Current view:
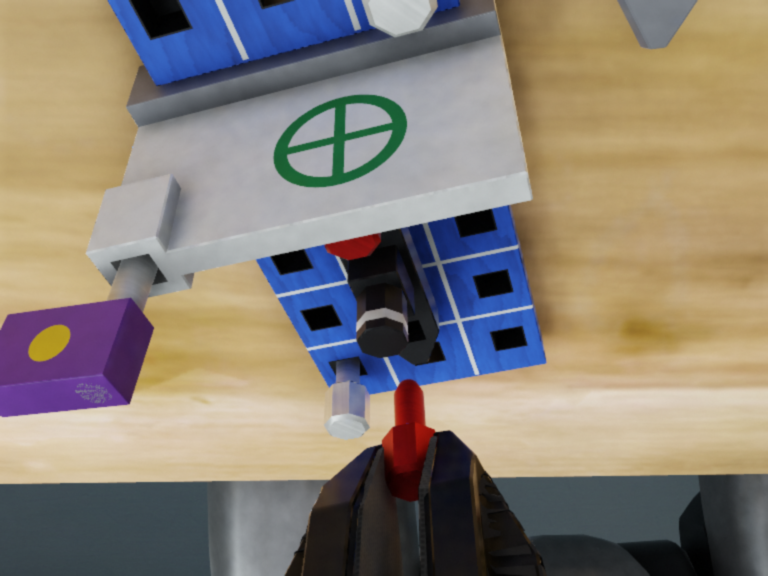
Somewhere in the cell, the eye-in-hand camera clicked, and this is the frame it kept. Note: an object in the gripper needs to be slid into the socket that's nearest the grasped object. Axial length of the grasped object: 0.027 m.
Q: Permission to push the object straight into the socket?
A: No. Swing the object's rear end 9° farther from the camera, pivoting on its leading end. Move the object 8.0 mm farther from the camera. Then push it straight in.
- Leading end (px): (408, 385)
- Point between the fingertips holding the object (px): (411, 446)
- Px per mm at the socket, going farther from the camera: 2.7
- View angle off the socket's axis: 51°
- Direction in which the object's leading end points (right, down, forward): [-0.01, -0.63, 0.78]
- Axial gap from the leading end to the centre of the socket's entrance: 21.2 mm
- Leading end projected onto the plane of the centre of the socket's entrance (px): (405, 310)
